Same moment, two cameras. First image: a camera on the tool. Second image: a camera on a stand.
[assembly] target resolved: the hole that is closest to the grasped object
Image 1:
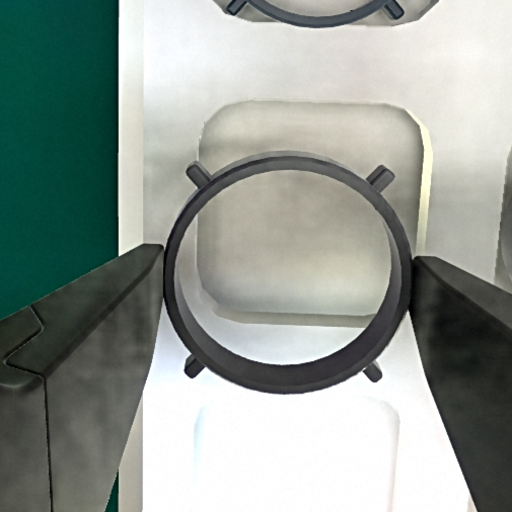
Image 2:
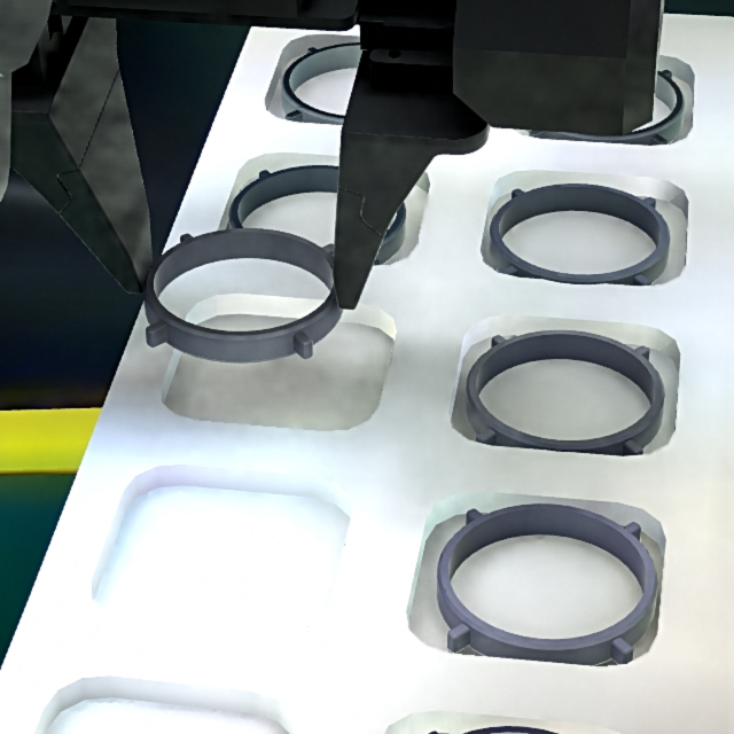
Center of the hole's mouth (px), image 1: (311,216)
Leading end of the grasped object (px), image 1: (284,265)
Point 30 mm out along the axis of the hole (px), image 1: (330,266)
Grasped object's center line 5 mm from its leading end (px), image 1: (286,275)
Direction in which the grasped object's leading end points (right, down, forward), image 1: [0.00, -0.14, 0.99]
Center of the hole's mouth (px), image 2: (280,359)
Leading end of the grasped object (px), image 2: (244,306)
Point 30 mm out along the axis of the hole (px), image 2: (276,254)
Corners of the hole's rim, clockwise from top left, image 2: (195,290), (403,306), (372,436), (148,416)
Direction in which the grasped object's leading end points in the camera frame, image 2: [0.00, 0.81, 0.58]
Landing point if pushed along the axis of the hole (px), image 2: (247,369)
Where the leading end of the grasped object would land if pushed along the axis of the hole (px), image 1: (279,236)
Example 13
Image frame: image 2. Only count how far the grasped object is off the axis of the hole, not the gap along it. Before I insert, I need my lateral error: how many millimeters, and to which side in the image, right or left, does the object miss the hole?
7.8 mm, left
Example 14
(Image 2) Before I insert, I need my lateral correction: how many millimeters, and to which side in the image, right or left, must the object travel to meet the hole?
7.8 mm, right
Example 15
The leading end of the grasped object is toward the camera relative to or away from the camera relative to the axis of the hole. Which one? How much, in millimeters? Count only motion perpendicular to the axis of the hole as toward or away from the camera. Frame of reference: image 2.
Toward, 3.3 mm
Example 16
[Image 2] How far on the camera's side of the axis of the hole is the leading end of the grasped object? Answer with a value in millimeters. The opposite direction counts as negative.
3.3
